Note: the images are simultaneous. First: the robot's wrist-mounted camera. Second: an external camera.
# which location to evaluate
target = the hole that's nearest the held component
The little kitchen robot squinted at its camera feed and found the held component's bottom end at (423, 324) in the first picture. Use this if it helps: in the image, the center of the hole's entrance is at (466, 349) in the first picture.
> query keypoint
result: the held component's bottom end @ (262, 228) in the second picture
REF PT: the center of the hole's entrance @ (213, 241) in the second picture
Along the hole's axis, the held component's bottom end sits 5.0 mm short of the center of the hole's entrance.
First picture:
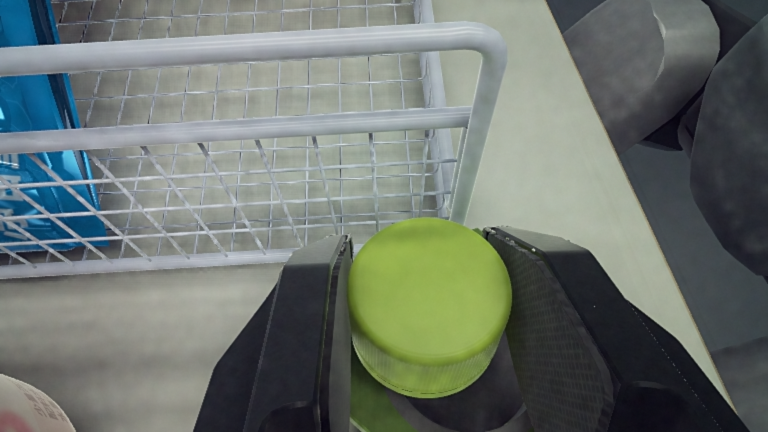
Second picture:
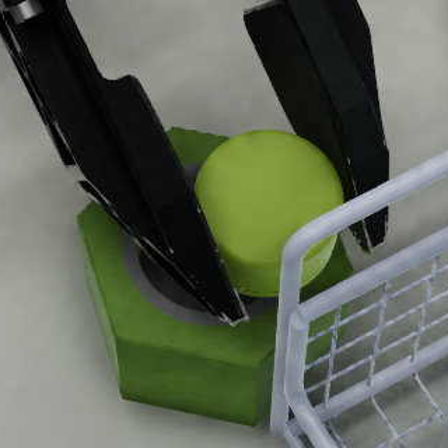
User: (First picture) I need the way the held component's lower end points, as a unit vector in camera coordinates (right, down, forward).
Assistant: [0.01, 0.58, 0.81]

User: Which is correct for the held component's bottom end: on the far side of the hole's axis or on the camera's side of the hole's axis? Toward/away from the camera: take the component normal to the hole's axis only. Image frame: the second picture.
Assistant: Far side

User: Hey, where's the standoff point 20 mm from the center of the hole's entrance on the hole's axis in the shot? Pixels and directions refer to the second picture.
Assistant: (213, 194)

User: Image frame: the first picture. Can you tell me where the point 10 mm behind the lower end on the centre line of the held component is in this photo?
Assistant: (426, 302)

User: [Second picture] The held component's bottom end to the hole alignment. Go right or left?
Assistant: Left

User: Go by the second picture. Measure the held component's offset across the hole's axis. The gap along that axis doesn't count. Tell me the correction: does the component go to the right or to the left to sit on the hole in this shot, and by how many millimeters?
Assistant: To the left, 10 millimeters

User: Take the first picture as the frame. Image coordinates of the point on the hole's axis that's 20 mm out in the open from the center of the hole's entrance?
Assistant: (480, 323)

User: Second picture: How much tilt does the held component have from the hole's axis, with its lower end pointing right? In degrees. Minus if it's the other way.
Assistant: -3

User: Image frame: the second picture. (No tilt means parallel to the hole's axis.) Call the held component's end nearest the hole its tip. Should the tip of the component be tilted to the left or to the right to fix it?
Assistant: The tip should be tilted to the right.

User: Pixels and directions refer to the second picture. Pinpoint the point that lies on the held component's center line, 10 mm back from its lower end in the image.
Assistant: (266, 210)

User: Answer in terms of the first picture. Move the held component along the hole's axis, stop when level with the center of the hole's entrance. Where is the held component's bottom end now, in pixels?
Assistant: (422, 330)

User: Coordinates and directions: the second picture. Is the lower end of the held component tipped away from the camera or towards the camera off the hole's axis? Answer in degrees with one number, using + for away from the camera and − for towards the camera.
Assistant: +7

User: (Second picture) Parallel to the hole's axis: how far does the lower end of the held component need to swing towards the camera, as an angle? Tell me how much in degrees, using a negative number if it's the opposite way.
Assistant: +7

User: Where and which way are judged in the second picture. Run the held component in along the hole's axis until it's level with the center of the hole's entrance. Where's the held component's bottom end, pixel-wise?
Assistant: (261, 239)
